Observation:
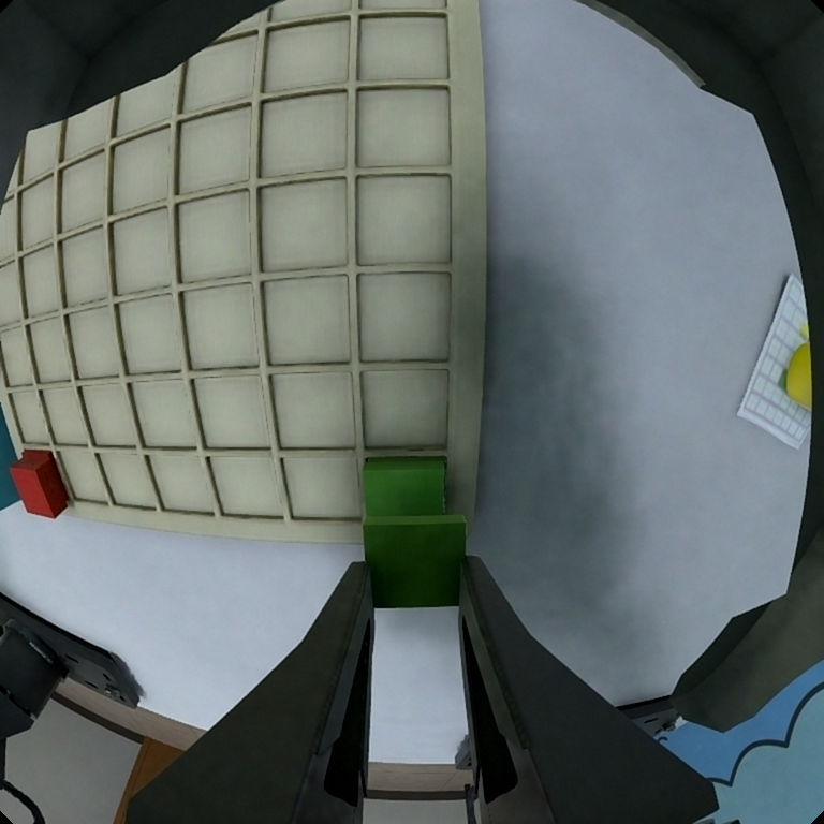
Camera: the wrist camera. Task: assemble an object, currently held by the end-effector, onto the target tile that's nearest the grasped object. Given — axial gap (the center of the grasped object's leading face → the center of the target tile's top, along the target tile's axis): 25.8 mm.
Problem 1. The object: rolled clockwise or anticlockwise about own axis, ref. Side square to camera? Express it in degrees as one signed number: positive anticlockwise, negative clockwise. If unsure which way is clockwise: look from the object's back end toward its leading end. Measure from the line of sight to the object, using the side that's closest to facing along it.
-1
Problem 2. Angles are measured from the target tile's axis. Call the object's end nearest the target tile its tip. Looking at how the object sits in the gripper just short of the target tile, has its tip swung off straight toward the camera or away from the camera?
Its tip has swung 14° away from the camera.
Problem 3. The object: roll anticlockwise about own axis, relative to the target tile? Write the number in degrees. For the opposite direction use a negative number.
0
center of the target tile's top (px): (404, 504)
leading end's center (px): (414, 558)
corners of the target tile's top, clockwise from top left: (361, 470), (445, 468), (443, 533), (367, 535)
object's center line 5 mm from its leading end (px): (415, 568)
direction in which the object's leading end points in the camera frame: [-0.01, -0.13, 0.99]
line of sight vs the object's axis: 29°
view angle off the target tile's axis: 35°
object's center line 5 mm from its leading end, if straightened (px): (415, 571)
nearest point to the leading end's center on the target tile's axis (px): (404, 558)
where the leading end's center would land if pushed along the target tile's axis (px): (413, 503)
